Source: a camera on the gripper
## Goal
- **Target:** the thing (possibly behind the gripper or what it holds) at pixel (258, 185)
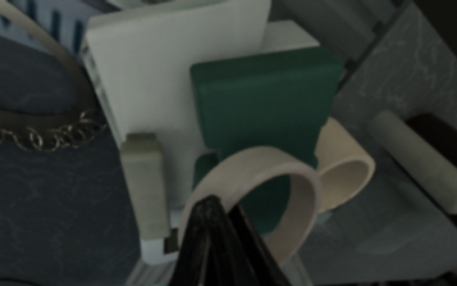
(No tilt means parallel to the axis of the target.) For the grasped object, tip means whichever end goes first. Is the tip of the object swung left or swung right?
It's swung left.
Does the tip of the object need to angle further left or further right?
Further right
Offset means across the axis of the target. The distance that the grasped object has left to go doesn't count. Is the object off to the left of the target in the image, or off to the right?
It's off to the left.
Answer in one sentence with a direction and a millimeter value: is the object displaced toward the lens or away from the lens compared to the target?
It is displaced 14.8 mm toward the lens.
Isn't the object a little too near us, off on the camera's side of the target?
Yes
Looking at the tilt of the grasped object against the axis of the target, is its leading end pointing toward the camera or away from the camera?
away
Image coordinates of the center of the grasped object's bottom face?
[245, 215]
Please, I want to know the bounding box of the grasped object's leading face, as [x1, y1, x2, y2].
[178, 146, 297, 270]
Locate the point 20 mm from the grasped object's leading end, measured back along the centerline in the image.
[265, 233]
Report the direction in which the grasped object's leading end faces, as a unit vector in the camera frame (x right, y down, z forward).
[-0.57, -0.51, 0.64]
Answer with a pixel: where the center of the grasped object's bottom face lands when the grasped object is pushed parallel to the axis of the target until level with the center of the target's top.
[232, 181]
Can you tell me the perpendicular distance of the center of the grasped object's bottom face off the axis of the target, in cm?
2.16 cm
